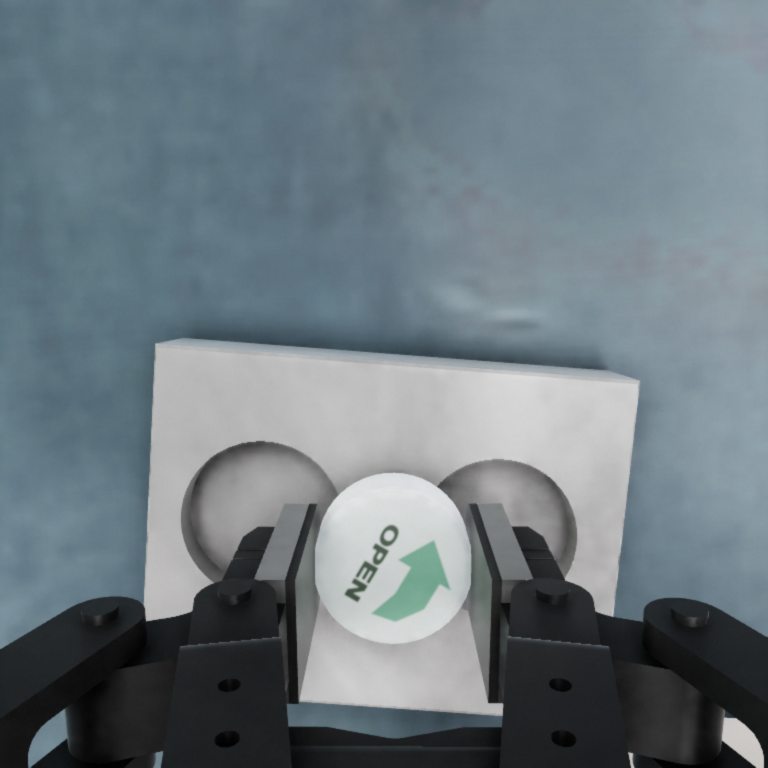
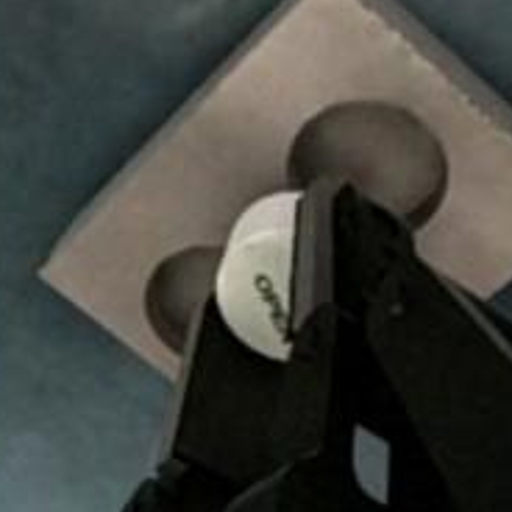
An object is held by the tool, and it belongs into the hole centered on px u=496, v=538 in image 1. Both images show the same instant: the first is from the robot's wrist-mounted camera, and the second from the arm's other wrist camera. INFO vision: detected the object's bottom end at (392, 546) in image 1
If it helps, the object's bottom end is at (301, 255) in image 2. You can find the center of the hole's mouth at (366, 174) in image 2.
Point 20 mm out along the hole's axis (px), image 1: (512, 570)
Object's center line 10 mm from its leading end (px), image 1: (393, 561)
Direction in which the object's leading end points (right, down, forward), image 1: [0.01, -0.09, 1.00]
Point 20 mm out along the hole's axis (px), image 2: (363, 230)
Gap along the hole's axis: 5 mm
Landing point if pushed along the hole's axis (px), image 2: (303, 242)
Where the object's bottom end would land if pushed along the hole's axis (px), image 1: (392, 539)

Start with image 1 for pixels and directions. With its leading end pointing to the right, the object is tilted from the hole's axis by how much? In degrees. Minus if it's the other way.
0.2

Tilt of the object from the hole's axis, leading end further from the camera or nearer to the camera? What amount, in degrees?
Further, 1.3 degrees
